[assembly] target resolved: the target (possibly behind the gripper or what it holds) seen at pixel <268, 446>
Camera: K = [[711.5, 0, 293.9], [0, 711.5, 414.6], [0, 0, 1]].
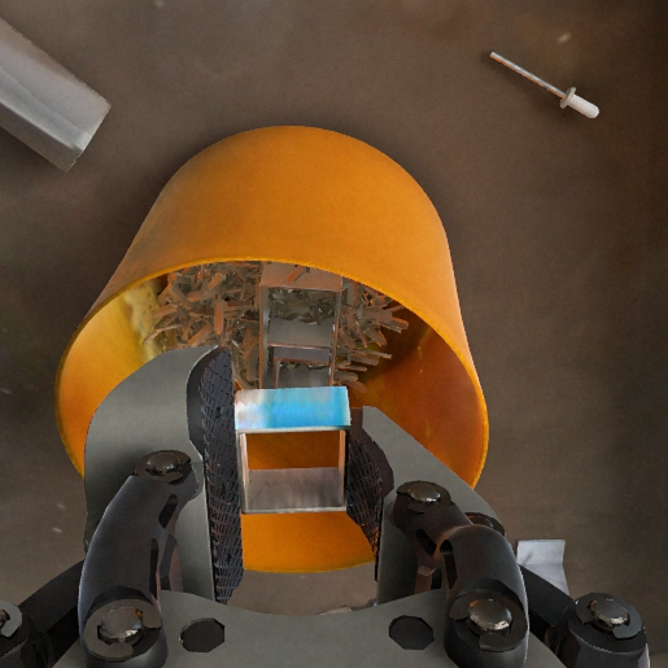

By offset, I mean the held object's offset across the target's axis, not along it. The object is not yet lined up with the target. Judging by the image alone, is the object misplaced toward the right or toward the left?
Toward the right
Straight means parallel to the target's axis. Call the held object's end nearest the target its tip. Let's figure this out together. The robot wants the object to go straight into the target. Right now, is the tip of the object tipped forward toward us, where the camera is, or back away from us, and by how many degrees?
Back away from us, 4 degrees.
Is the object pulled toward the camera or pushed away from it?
pulled
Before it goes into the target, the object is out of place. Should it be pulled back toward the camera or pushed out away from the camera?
Pushed out
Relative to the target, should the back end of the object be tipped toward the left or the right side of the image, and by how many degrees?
Toward the left side, 5 degrees
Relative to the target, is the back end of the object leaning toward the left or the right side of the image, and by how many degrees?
Toward the right side, 5 degrees
